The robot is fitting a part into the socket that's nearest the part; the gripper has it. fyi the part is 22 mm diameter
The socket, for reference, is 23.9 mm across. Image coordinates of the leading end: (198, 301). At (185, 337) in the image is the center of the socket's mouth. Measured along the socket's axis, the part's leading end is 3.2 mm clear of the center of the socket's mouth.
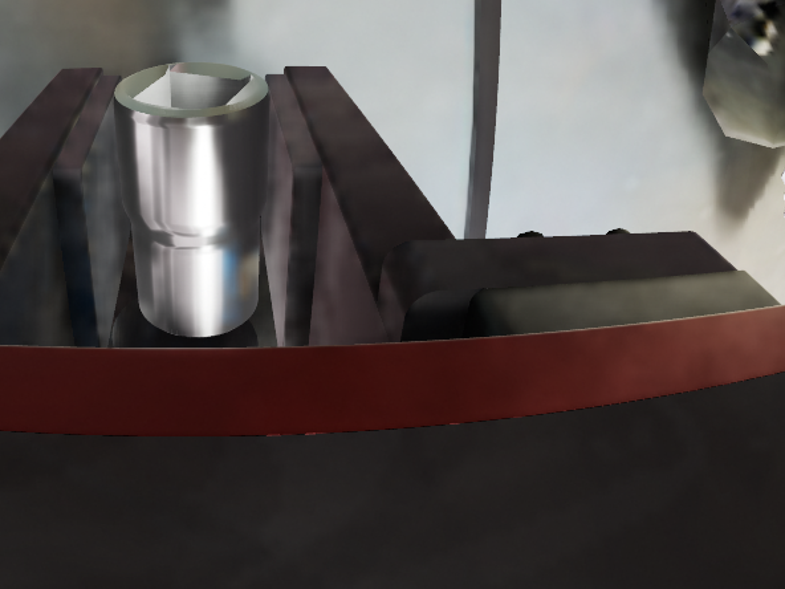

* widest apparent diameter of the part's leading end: 119 px
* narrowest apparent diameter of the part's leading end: 74 px
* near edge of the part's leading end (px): (192, 340)
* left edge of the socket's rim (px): (113, 325)
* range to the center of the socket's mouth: 11.1 cm
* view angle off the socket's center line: 45°
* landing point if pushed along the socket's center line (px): (196, 314)
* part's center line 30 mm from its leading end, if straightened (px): (222, 143)
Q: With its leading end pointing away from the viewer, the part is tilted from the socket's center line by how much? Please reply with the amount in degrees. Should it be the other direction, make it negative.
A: -3
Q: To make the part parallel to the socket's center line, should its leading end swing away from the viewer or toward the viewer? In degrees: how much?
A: away, 3°
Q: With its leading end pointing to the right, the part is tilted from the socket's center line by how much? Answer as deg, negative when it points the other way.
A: 8
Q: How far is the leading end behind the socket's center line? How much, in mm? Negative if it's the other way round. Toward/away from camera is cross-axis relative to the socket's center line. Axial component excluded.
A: 6
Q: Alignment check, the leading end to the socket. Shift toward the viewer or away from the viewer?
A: toward
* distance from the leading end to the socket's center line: 6 mm
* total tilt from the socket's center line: 9°
